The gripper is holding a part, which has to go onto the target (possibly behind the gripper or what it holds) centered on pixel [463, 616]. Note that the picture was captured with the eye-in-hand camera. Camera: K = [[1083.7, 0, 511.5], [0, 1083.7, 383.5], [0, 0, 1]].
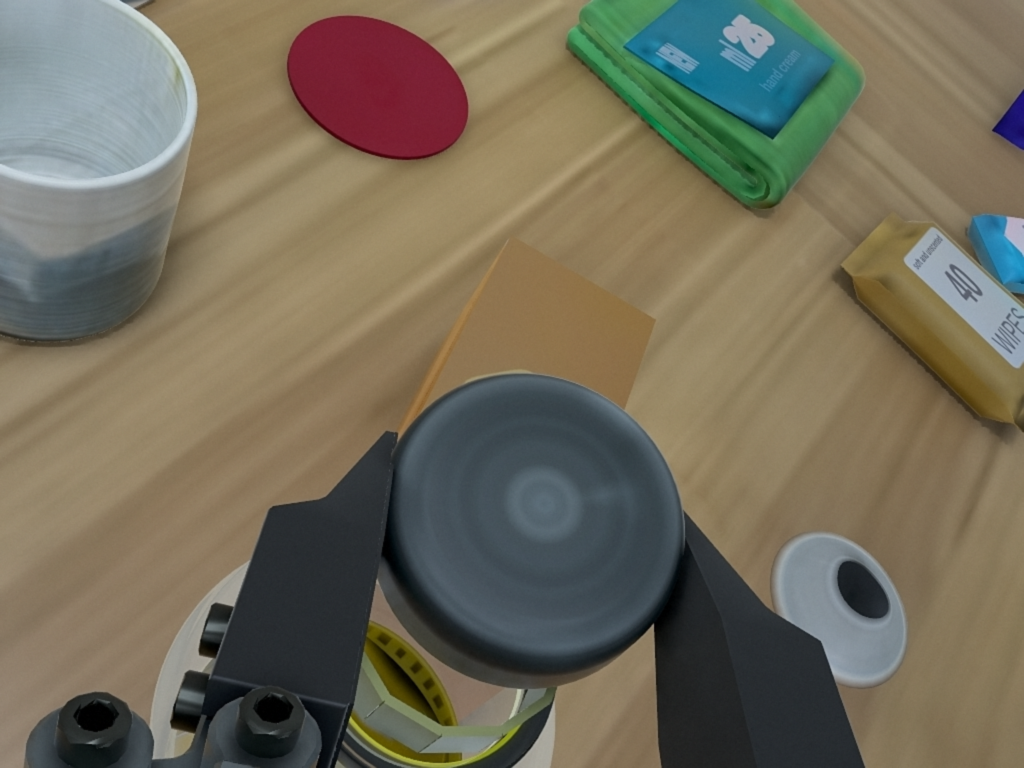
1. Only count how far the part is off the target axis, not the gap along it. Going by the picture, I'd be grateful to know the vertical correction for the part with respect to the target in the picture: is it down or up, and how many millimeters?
Down, 5.5 mm
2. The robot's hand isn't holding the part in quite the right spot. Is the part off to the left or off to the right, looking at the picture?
It's off to the right.
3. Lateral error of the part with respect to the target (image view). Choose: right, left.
Right
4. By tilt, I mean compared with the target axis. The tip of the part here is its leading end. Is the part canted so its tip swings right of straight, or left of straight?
Right
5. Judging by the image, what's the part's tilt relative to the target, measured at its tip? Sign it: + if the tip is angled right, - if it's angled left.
9.4°
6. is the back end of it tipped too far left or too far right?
left
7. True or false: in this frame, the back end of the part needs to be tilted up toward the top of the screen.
True
